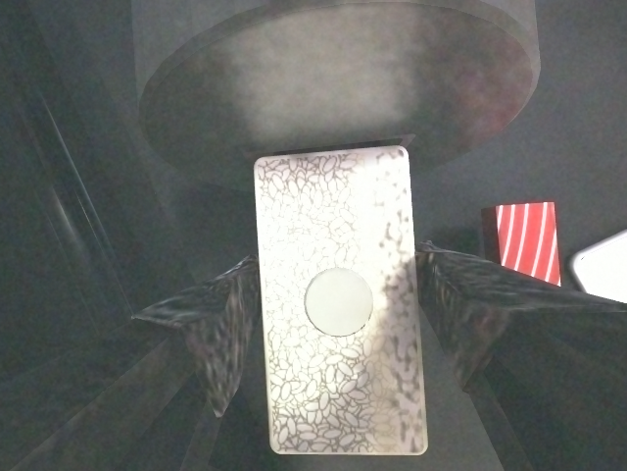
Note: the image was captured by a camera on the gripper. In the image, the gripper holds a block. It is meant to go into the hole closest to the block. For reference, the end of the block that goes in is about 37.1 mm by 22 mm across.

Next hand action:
Shift the block 6 mm further from the camera. Then push it straight in.
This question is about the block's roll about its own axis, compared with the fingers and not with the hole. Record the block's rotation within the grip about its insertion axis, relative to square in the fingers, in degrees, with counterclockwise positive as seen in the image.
-4°
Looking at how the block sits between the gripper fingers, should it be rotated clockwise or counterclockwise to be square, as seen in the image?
Counterclockwise
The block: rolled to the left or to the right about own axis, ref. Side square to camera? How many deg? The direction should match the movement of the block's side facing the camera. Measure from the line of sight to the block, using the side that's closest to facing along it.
Right, 2°
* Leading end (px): (328, 165)
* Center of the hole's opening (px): (327, 162)
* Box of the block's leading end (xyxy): [252, 142, 407, 181]
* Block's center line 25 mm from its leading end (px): (333, 252)
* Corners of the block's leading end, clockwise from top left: (252, 155), (407, 142), (382, 172), (274, 181)
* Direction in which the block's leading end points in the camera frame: [-0.06, -1.00, 0.02]
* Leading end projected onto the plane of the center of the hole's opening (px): (327, 154)
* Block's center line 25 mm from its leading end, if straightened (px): (334, 252)
